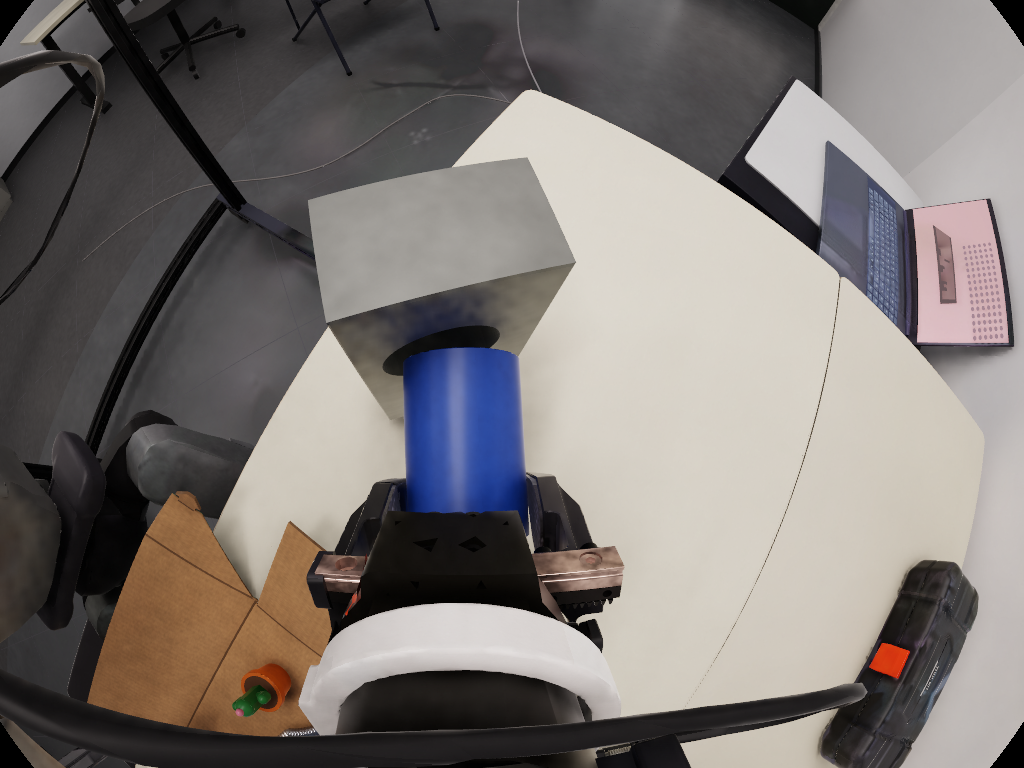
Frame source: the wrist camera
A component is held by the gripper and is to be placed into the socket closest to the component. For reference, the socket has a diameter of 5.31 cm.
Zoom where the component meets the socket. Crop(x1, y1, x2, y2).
crop(310, 270, 630, 590)
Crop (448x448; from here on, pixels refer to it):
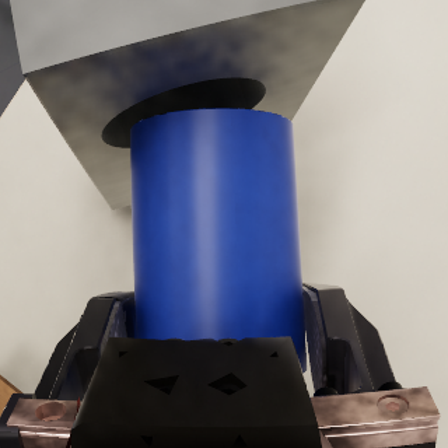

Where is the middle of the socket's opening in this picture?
(184, 115)

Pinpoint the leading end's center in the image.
(211, 129)

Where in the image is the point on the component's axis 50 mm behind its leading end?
(218, 293)

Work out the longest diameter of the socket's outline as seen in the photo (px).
171 px

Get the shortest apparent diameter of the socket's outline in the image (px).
52 px

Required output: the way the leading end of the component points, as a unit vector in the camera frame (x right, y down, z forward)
[-0.06, -0.98, 0.17]

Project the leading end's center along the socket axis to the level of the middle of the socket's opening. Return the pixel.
(205, 109)

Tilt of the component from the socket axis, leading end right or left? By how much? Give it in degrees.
Right, 15°

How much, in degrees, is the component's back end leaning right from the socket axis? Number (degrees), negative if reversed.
-15

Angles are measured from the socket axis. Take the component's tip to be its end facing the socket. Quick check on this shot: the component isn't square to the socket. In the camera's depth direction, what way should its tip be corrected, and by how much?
Away from the camera, 2°

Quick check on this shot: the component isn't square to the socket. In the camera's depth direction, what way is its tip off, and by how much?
Toward the camera, 2°

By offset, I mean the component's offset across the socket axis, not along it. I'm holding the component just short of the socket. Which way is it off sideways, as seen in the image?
Right.
